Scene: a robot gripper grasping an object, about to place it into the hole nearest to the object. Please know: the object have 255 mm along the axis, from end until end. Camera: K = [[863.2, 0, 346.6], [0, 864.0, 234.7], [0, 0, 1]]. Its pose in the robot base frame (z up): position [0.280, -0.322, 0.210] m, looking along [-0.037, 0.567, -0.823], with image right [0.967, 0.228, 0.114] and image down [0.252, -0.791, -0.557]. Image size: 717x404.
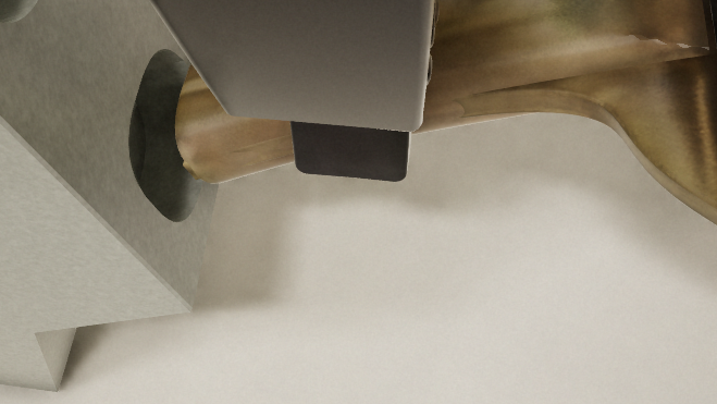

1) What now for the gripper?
Tilt the object's tail end 4° away from the camera, pivoting on its leading end. Shift the object 2.5 mm down in the image and 9.6 mm toward the camera. Then push it straight in.

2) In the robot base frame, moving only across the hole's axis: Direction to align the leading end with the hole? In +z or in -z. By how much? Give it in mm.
+z, 4.2 mm

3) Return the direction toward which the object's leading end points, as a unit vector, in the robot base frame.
[-0.86, -0.07, -0.51]

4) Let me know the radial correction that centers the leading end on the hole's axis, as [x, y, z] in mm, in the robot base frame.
[-0.9, -9.0, 4.2]

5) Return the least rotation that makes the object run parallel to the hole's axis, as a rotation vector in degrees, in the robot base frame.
[-2, 2, 3]

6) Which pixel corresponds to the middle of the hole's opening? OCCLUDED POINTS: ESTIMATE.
(173, 133)

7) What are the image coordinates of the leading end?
(204, 114)

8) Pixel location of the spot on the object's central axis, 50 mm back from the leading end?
(420, 68)

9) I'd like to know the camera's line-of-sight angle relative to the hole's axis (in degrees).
60°

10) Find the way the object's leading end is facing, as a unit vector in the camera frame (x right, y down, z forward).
[-0.91, 0.12, 0.41]

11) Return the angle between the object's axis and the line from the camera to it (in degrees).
58°

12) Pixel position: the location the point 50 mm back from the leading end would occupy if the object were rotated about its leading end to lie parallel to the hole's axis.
(424, 65)

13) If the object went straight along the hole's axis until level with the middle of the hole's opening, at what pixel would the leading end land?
(192, 117)
